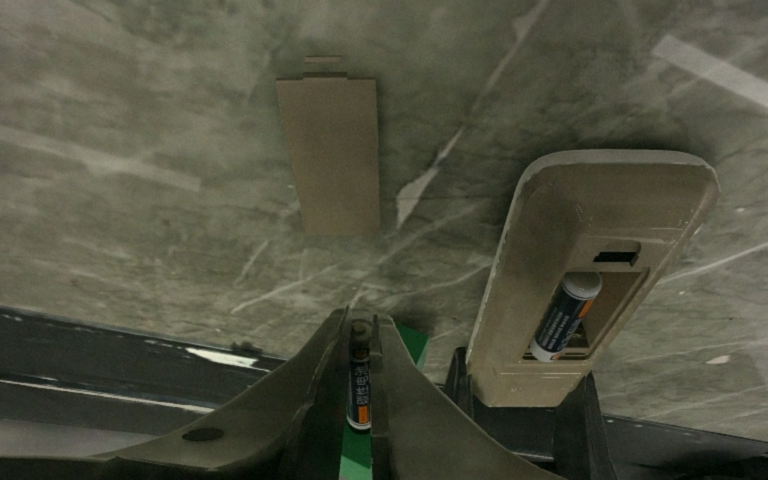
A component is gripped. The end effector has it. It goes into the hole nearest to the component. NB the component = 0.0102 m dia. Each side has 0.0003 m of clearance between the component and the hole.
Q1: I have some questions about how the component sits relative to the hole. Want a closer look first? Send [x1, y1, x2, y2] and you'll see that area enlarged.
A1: [320, 320, 470, 470]
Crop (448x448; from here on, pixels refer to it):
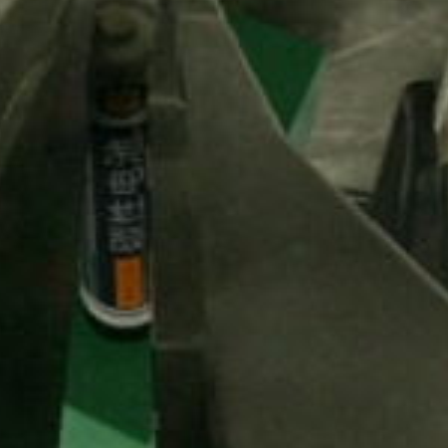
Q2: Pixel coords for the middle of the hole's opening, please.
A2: x=127, y=294
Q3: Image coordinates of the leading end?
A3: x=127, y=287
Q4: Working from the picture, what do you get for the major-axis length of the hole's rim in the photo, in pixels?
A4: 97 px
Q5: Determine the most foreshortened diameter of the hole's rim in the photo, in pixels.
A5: 94 px
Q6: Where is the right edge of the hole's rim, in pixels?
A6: x=175, y=291
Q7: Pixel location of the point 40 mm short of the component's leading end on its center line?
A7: x=117, y=49
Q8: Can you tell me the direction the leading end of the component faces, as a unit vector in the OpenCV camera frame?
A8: [-0.01, 0.79, 0.62]
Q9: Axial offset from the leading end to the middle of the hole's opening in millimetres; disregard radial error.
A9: 3.2 mm
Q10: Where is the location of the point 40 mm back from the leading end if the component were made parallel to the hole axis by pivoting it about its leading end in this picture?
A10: x=120, y=127
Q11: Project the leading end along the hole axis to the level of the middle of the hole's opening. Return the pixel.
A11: x=127, y=297
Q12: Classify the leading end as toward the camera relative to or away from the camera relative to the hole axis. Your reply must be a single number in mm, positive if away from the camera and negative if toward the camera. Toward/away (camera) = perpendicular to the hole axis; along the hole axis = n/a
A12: -0.4
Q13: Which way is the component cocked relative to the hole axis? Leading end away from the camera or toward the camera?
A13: Toward
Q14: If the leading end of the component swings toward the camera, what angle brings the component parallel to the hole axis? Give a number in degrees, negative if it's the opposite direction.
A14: -12
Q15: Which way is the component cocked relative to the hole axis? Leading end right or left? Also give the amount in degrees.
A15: 0 degrees
